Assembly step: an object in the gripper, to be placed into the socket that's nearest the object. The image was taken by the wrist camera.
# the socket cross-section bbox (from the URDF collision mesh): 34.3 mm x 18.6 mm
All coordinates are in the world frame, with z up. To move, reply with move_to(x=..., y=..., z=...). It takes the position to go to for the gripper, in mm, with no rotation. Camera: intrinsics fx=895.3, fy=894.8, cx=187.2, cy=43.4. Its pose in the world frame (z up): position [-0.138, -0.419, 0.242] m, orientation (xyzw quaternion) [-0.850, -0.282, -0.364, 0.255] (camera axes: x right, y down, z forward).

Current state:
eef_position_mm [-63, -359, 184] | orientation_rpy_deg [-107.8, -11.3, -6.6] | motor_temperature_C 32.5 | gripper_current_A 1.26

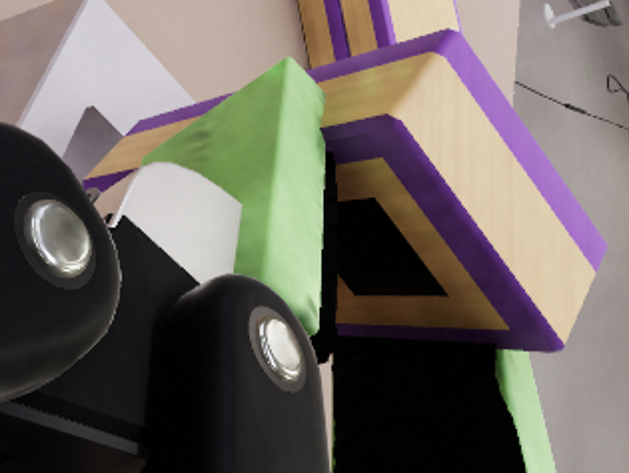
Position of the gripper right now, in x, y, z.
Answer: [-63, -359, 184]

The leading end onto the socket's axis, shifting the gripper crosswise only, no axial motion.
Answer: move_to(x=-65, y=-356, z=184)
